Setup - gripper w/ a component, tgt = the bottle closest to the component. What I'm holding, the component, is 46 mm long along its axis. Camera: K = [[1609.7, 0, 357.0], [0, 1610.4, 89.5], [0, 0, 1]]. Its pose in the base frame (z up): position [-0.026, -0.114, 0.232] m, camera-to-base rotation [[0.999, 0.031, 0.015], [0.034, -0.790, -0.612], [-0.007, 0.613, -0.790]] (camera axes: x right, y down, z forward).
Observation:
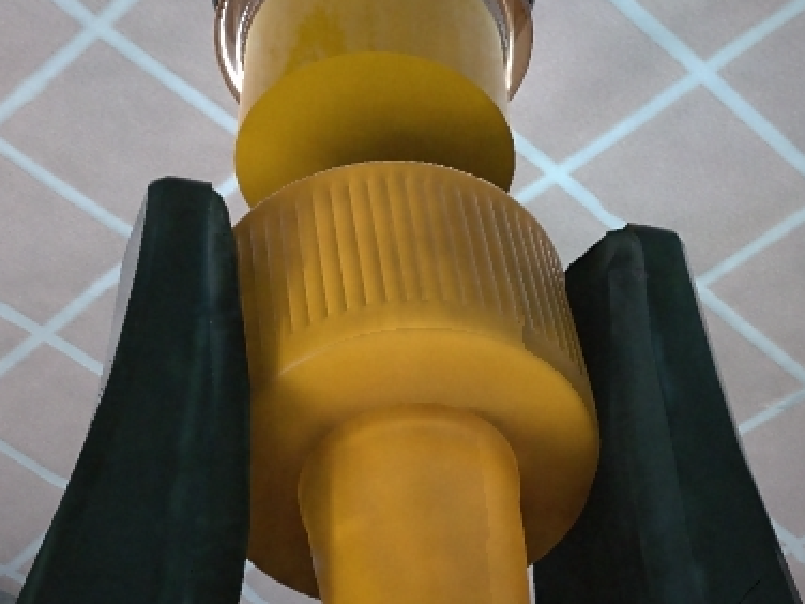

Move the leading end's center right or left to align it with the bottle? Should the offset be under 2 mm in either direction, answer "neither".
neither
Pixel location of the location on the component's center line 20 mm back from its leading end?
x=406, y=482
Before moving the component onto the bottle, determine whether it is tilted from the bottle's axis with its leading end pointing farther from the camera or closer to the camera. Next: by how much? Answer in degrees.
6° farther
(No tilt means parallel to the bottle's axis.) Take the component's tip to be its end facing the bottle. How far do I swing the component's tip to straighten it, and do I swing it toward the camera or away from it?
6°, toward the camera
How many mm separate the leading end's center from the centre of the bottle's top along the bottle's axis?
13.4 mm
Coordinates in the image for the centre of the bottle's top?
x=373, y=165
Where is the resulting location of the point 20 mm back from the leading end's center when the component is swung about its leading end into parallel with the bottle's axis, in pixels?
x=381, y=502
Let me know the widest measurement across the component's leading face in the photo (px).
372
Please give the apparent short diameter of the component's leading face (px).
288
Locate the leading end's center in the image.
x=380, y=311
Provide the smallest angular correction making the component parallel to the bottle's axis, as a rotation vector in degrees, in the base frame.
[6, -5, 0]
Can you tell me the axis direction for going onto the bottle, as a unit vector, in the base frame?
[0.00, 0.00, -1.00]
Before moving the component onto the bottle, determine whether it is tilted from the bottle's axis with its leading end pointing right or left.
left
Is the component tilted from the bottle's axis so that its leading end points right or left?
left
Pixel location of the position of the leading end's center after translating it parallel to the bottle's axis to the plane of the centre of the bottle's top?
x=379, y=205
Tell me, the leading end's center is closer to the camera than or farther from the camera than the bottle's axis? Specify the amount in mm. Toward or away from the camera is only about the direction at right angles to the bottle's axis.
4.9 mm farther
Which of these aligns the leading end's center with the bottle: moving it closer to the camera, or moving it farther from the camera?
closer
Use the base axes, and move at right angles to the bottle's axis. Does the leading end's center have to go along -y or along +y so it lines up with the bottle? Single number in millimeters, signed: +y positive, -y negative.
4.9
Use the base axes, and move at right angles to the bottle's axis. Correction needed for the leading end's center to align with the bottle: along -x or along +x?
-x
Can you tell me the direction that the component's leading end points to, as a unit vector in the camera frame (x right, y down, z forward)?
[-0.08, -0.52, 0.85]
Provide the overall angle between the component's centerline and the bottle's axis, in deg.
8
